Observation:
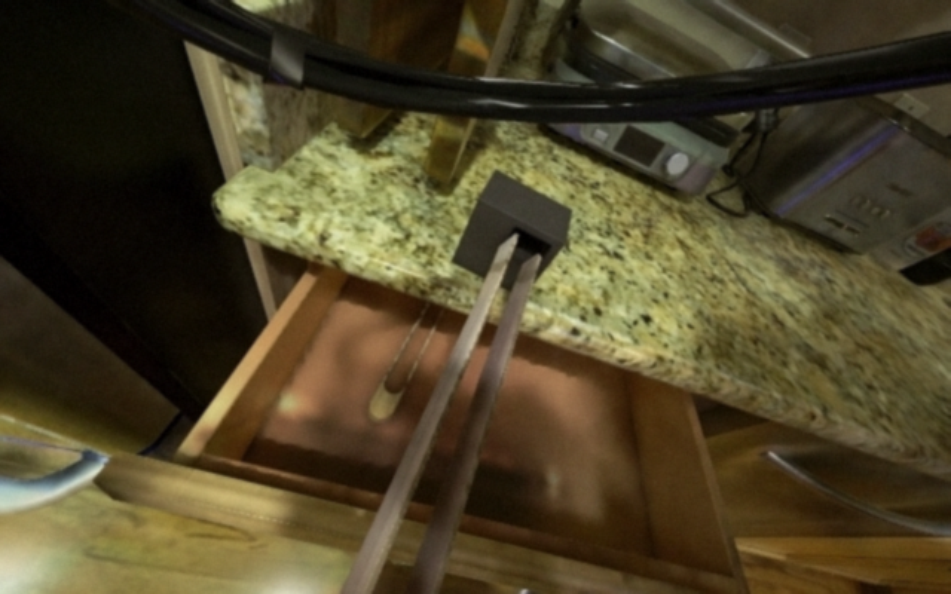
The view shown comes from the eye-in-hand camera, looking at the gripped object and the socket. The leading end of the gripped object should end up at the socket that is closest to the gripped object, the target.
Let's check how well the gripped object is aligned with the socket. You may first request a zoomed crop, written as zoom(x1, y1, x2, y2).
zoom(450, 210, 600, 360)
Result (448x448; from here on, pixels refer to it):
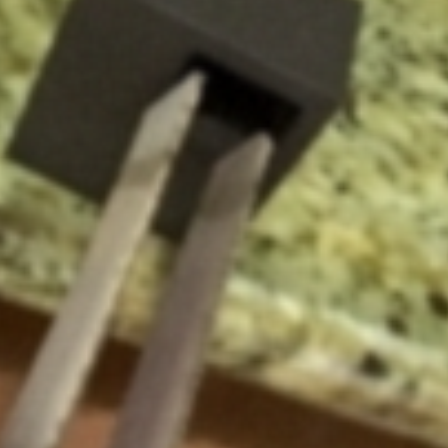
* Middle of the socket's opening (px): [226, 113]
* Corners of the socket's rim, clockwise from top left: [193, 50], [304, 108], [257, 171], [153, 118]
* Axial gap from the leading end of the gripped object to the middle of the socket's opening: 2.2 mm
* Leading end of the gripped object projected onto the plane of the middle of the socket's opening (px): [212, 117]
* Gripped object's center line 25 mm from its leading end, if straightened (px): [186, 191]
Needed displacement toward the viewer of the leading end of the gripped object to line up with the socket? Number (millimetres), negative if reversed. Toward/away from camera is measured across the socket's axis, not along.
+2.4
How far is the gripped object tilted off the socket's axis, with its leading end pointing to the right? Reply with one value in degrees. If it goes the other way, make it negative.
+1
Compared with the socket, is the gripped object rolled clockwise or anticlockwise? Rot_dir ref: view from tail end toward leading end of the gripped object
Clockwise
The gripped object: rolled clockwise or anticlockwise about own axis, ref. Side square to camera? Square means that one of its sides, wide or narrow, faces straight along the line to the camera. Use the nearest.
Clockwise
